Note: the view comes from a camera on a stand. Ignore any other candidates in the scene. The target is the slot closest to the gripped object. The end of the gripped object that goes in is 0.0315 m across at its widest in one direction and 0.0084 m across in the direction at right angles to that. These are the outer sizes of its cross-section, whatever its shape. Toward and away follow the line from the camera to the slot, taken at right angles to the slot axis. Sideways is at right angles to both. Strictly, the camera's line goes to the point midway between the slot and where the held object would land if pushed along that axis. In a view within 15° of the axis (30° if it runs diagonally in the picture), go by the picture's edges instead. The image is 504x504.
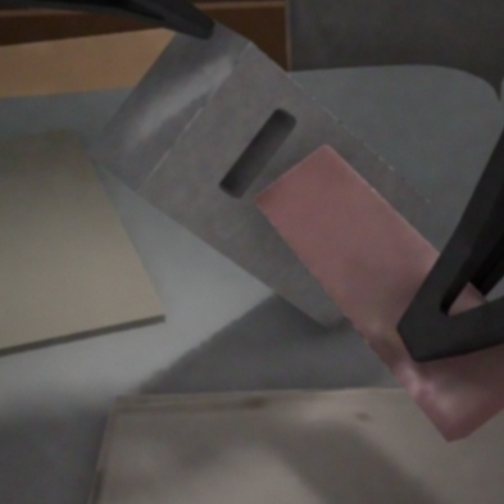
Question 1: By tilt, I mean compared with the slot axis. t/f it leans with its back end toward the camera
false

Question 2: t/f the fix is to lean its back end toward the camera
true

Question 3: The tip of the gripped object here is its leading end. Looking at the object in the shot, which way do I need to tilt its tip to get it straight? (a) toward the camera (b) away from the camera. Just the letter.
b

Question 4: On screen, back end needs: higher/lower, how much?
Higher, 9.8°

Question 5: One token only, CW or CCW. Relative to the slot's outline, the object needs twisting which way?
CCW

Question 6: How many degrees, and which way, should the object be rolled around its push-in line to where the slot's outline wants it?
12.6° counterclockwise.

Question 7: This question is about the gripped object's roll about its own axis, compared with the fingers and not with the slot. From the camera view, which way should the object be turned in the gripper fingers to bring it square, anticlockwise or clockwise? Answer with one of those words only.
anticlockwise

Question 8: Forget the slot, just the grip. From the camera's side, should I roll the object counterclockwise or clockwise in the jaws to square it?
counterclockwise

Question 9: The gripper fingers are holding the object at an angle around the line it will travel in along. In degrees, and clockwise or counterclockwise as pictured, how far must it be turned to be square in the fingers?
11.8 degrees, counterclockwise
